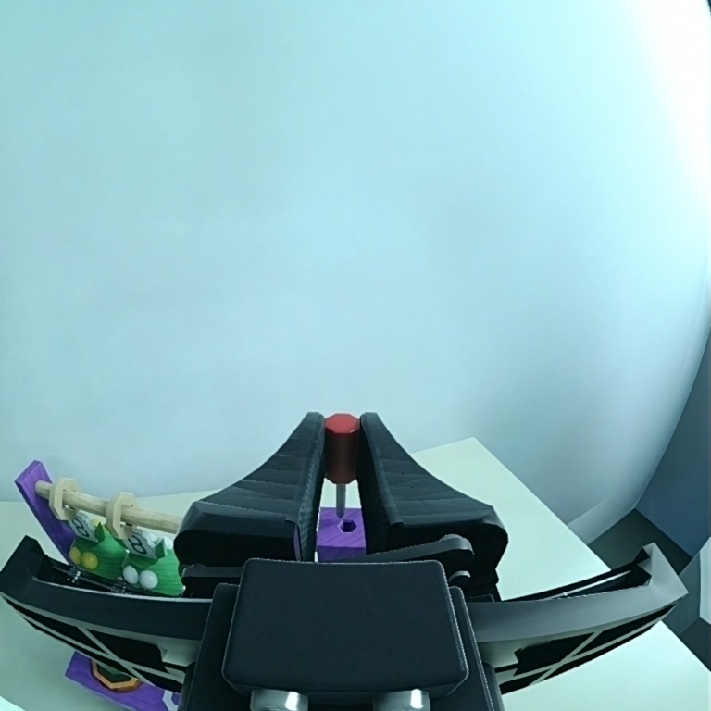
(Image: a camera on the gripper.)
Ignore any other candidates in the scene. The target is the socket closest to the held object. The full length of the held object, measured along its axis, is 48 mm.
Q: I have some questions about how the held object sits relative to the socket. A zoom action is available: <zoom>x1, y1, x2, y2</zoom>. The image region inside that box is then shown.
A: <zoom>290, 470, 390, 570</zoom>
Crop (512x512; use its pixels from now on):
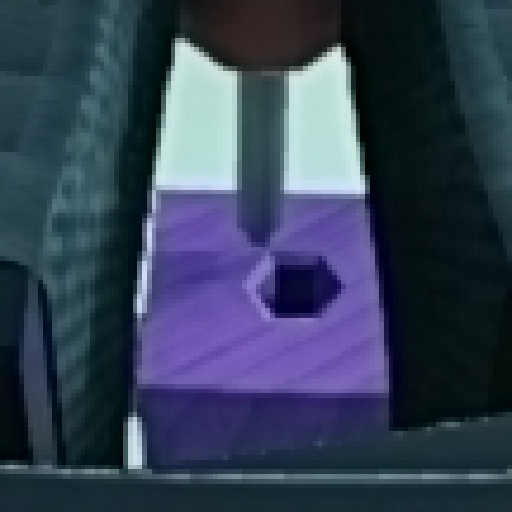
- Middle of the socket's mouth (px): (293, 285)
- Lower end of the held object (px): (259, 238)
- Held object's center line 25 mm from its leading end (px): (263, 12)
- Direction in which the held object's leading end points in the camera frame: [-0.04, 0.93, 0.37]
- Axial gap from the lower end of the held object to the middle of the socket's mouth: 2.7 mm
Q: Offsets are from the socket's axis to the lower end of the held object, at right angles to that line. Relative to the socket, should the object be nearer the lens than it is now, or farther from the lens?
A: Nearer
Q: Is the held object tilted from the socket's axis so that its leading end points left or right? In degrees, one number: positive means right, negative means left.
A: -1
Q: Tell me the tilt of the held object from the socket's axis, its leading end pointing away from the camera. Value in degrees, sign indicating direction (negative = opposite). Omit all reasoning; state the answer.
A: -1
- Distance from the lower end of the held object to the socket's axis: 3.9 mm
